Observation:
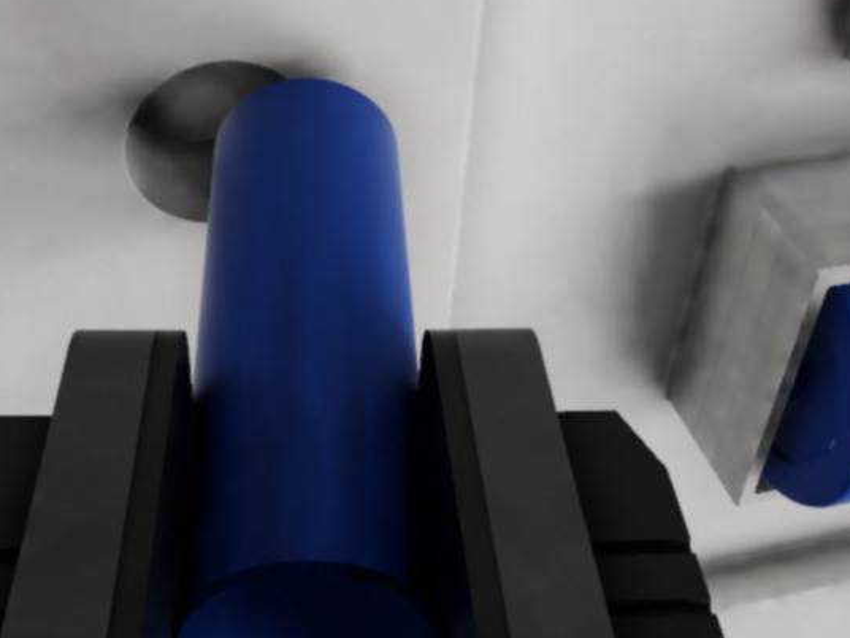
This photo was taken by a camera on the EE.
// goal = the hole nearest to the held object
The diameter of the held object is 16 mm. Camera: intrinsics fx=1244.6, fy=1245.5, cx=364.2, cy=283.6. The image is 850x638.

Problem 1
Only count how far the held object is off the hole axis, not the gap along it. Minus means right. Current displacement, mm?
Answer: -7 mm

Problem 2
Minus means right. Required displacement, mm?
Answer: 7 mm

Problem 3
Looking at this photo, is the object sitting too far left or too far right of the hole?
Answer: It's sitting too far right.

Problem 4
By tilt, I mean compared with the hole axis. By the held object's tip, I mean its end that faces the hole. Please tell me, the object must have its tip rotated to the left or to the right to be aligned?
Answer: To the left.

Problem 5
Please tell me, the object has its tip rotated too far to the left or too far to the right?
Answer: Too far to the right.
